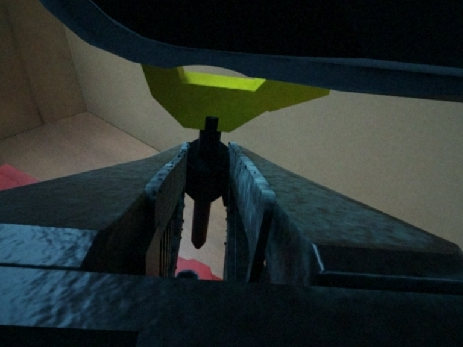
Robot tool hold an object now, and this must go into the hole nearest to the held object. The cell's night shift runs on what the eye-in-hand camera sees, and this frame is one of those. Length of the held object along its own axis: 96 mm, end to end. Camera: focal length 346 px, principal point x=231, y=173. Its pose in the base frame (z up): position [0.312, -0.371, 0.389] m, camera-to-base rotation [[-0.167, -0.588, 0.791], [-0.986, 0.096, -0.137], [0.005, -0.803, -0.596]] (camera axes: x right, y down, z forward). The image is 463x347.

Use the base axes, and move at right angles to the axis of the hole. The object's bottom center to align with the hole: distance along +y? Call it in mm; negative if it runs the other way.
5.9

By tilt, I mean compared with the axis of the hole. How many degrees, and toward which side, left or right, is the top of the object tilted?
5 degrees, right

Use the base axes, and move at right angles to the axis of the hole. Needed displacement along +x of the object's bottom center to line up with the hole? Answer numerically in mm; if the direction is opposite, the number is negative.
-2.7

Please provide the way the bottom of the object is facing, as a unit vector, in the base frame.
[0.22, 0.09, -0.97]

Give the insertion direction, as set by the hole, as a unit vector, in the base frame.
[0.00, 0.00, -1.00]

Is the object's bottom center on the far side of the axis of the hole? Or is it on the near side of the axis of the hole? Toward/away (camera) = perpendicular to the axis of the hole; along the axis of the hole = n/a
far side

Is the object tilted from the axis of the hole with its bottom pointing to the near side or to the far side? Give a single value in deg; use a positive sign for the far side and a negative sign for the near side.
13

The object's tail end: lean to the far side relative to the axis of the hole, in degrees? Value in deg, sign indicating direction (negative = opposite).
-13

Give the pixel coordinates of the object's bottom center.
x=197, y=246

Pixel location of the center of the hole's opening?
x=186, y=280

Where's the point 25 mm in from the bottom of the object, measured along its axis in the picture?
x=201, y=211

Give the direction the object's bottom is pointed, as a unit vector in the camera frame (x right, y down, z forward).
[-0.13, 0.66, 0.74]

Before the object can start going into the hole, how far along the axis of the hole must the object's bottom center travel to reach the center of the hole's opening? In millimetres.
16.7 mm

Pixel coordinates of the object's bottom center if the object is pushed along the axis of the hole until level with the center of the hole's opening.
x=199, y=272
